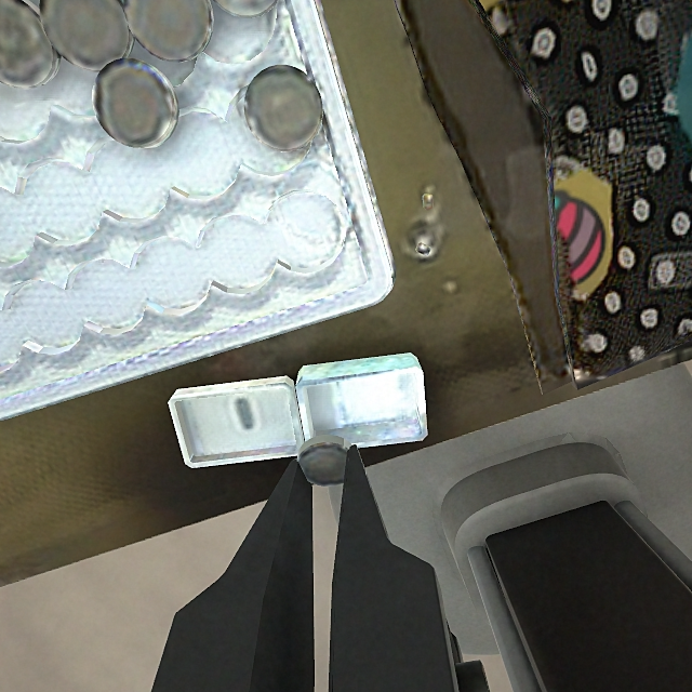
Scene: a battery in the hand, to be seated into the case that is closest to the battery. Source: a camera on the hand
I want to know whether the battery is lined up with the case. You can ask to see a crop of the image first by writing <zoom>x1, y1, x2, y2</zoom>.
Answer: <zoom>190, 230, 510, 550</zoom>
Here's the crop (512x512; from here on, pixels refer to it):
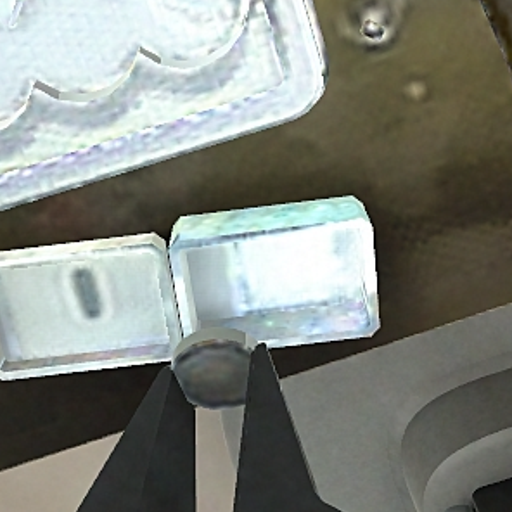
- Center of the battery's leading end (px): (219,358)
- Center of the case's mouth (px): (276,289)
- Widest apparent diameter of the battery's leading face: 95 px
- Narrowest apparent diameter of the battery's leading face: 70 px
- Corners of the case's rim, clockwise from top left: (177,249), (362,226), (370,328), (194,349)
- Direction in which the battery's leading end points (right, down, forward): [-0.01, -0.52, 0.85]
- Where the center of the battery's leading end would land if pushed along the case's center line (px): (221,305)
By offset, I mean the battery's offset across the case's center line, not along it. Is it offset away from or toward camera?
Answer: Away
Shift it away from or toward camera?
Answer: Toward
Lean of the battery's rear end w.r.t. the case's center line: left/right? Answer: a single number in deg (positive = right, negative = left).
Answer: -0.8
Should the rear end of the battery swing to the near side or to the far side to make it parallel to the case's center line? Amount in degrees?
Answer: Near side, 11.5°
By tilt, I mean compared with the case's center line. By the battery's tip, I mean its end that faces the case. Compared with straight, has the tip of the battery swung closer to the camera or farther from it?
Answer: closer
